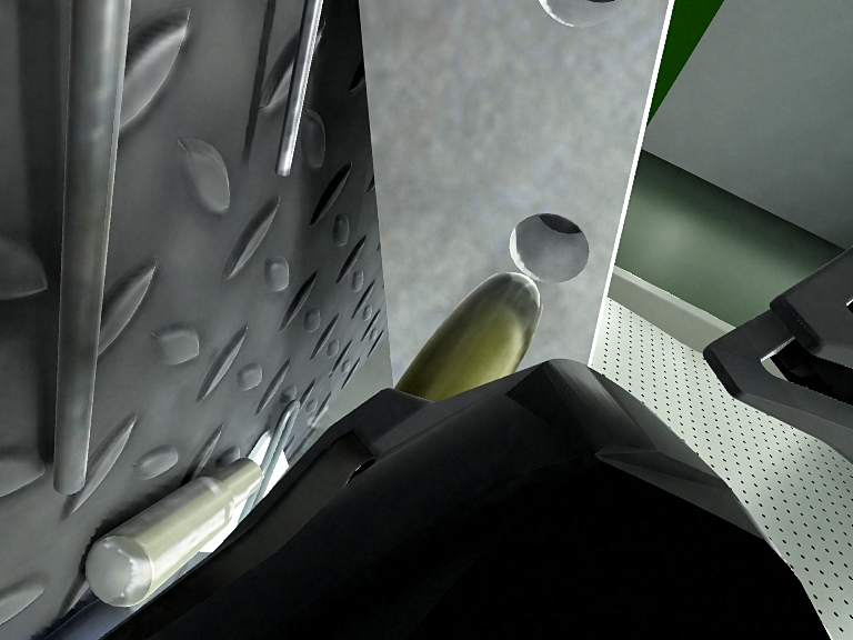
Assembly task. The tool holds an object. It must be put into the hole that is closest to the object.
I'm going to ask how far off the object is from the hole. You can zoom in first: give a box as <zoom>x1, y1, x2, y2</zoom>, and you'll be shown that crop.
<zoom>350, 140, 650, 440</zoom>
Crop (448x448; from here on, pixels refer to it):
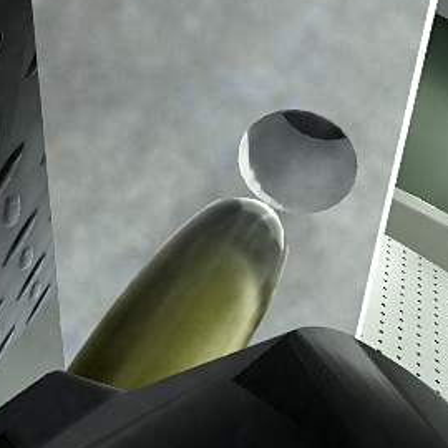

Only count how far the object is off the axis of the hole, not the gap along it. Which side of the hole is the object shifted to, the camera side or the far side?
The far side, 5 mm.
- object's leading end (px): x=252, y=223
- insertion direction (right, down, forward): [0.38, -0.59, 0.71]
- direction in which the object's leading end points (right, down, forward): [0.50, -0.60, 0.62]

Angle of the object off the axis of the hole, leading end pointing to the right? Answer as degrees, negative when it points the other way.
7
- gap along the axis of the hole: 13 mm
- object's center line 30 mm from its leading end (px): x=164, y=349
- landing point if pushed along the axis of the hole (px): x=271, y=183
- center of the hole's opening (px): x=296, y=163

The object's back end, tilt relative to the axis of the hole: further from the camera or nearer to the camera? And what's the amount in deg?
further, 6°

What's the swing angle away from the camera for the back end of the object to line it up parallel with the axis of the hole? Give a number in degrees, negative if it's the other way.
-6
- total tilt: 9°
